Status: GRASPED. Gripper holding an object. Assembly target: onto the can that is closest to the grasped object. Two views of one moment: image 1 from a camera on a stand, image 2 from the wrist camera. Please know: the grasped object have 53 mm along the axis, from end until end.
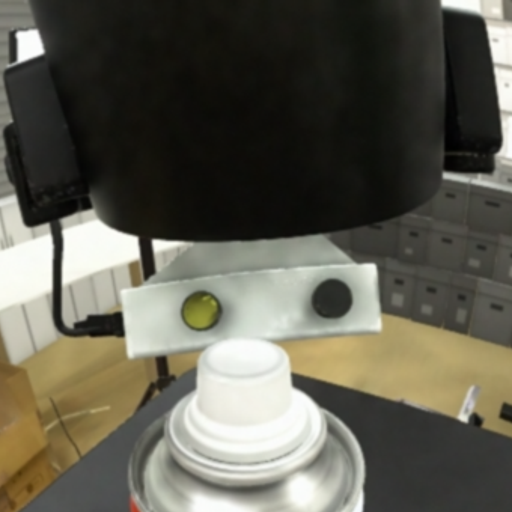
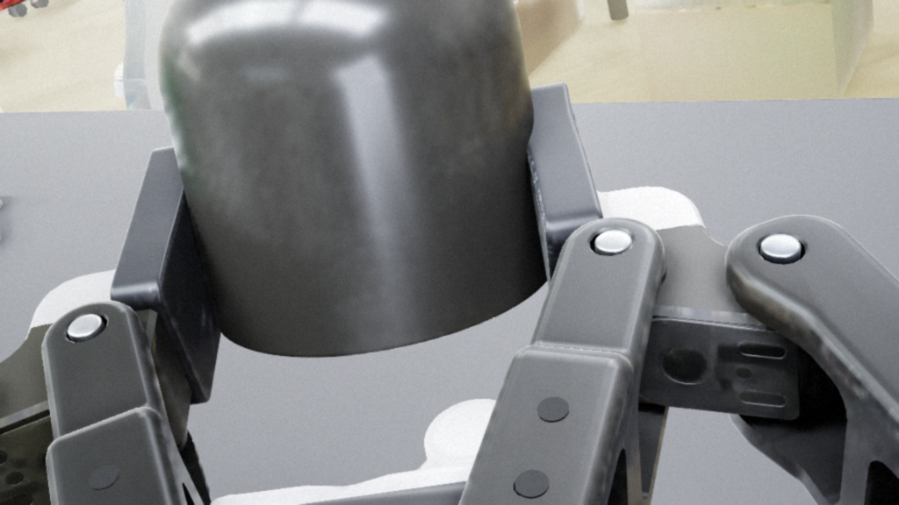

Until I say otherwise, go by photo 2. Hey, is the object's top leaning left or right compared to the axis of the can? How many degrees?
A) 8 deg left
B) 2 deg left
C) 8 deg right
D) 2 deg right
C
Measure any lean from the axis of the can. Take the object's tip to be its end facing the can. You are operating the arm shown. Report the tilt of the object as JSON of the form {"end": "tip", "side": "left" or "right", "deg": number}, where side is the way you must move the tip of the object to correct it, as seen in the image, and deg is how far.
{"end": "tip", "side": "right", "deg": 8}
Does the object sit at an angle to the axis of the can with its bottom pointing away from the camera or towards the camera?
Towards
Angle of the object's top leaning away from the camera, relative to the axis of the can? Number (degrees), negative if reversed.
+11
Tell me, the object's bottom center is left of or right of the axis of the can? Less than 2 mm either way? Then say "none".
Left
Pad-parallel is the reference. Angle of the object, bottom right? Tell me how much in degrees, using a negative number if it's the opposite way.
0
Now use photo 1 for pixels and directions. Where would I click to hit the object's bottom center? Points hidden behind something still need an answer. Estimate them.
[264, 166]
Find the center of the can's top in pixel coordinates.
[243, 356]
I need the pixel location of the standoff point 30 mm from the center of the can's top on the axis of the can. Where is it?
[235, 187]
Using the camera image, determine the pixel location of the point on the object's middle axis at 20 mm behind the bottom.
[244, 40]
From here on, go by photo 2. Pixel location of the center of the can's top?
[469, 428]
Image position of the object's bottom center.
[387, 281]
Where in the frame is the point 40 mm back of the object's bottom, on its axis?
[334, 22]
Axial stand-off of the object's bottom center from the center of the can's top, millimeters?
33.1 mm
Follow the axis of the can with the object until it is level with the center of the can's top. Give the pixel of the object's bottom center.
[443, 438]
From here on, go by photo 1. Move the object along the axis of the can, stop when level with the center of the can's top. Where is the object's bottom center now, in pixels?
[269, 353]
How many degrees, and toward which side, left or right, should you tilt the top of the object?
5 degrees, right
